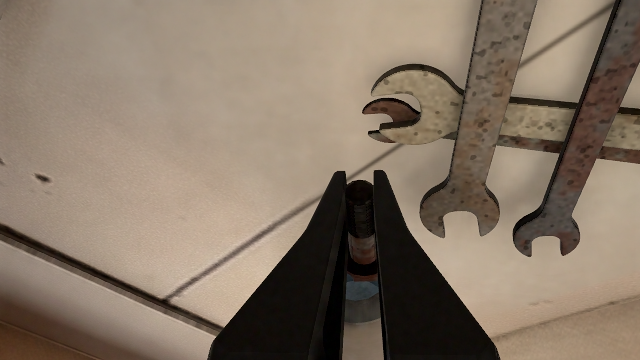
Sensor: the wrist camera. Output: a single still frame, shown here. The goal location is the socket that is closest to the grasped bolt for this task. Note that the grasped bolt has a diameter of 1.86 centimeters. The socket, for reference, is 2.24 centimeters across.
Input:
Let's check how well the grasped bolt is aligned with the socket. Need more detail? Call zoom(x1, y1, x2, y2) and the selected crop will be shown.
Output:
zoom(300, 150, 470, 320)
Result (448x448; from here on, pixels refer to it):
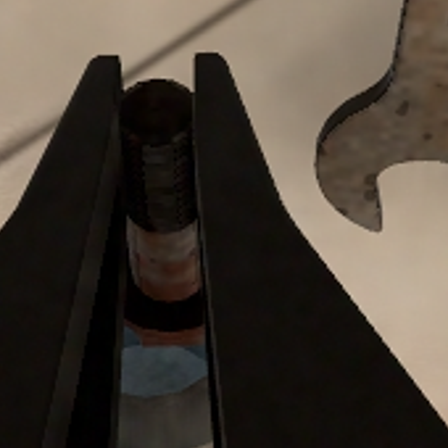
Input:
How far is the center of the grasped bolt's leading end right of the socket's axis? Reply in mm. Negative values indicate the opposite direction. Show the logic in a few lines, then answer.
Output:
Leading end at [172, 304], socket at [146, 321]
Gap along the axis ≈ 1.3 mm
Pushed straight in, it lands at [172, 309]
Its miss has a component of 26.2 px right
Scale that way ≈ 7.3 px/mm
Offset = 26.2 / 7.3 = 3.6 mm
=> 3.6
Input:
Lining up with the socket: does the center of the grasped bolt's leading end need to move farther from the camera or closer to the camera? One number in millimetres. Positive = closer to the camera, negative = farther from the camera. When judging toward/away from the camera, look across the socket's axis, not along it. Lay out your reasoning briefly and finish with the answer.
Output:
Leading end at [172, 304], socket at [146, 321]
Gap along the axis ≈ 1.3 mm
Pushed straight in, it lands at [172, 309]
Its miss has a component of 11.2 px farther from the camera
Scale that way ≈ 6.31 px/mm
Offset = 11.2 / 6.31 = 1.8 mm
=> 1.8
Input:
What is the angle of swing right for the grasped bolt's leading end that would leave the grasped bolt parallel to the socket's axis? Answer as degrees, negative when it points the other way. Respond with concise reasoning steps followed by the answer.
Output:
Leading end at [172, 304]
30 mm back along its center line: [161, 176]
If it were straight, that would be at [166, 172]
The difference has a component of 4.5 px left
At about 8.29 px/mm, that's 4.5 / 8.29 = 0.5 mm
Its rear end leans asin(0.5 / 30) = 1° that way, so its leading end points right
=> -1
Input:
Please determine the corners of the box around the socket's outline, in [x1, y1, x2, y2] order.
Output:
[65, 253, 229, 395]
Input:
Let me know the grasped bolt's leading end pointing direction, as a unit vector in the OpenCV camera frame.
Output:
[0.11, 0.64, 0.76]
